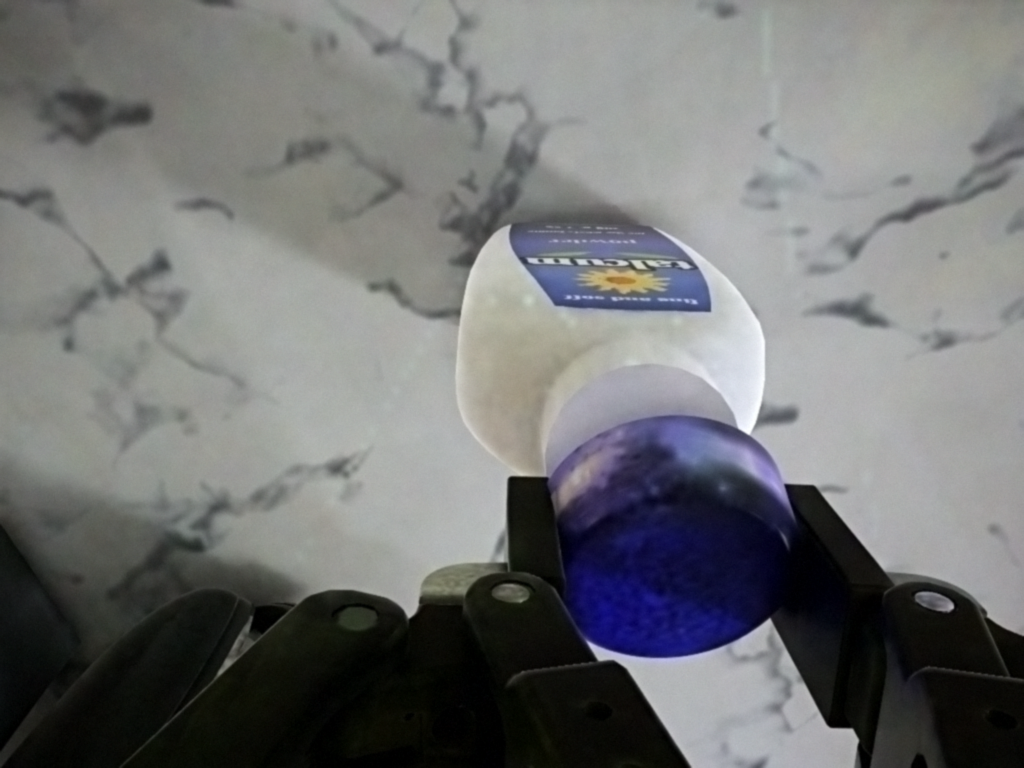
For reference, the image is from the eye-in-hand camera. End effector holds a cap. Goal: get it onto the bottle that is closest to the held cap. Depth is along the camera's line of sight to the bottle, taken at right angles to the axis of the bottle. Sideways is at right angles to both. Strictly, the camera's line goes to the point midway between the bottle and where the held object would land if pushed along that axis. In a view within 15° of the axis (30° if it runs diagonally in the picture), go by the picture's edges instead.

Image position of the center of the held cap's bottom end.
(660, 508)
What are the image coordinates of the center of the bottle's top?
(643, 457)
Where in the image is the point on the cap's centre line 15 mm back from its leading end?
(673, 577)
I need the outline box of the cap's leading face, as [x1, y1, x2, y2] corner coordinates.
[538, 414, 782, 590]
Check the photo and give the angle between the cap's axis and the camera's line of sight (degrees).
44°
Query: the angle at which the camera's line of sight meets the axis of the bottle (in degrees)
24°
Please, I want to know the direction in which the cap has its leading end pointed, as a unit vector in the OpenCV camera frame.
[-0.02, -0.60, 0.80]
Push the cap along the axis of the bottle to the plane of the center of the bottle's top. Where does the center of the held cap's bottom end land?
(641, 460)
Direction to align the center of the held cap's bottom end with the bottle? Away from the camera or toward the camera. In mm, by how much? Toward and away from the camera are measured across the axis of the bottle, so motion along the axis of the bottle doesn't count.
toward, 0.4 mm
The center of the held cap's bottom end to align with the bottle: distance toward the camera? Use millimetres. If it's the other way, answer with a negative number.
0.4
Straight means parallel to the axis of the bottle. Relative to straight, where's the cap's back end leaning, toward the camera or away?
It's leaning away from the camera.
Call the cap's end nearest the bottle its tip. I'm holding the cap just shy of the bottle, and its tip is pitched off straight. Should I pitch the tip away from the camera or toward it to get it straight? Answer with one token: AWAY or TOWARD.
AWAY
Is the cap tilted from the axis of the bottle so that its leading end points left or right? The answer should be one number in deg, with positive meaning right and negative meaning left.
7
